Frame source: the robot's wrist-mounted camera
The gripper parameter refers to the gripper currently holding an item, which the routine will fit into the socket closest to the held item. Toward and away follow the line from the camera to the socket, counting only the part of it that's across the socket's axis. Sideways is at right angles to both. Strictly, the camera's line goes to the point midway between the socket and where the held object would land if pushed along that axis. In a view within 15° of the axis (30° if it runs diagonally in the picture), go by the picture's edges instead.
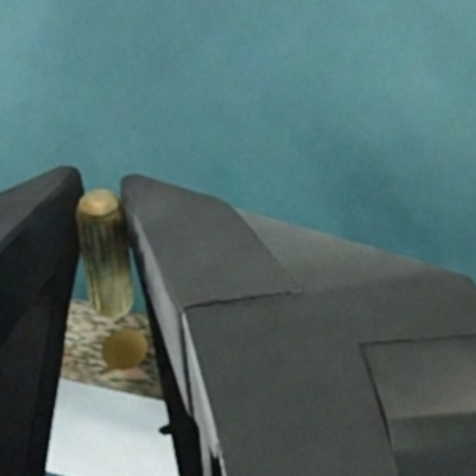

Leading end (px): (112, 306)
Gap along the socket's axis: 3.9 mm
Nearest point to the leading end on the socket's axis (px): (119, 338)
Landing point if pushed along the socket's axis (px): (117, 317)

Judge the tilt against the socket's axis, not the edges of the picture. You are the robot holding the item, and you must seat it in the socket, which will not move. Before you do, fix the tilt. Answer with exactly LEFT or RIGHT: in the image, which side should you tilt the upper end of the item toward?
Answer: LEFT

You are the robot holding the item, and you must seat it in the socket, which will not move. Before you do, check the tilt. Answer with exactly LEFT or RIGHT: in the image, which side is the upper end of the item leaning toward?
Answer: RIGHT

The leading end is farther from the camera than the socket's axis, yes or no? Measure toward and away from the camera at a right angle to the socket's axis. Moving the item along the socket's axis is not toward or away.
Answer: Yes

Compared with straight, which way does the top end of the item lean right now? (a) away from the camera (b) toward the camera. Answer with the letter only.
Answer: a

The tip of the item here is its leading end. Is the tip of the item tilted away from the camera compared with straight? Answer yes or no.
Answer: no

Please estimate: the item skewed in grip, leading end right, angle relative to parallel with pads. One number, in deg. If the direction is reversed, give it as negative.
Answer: 0
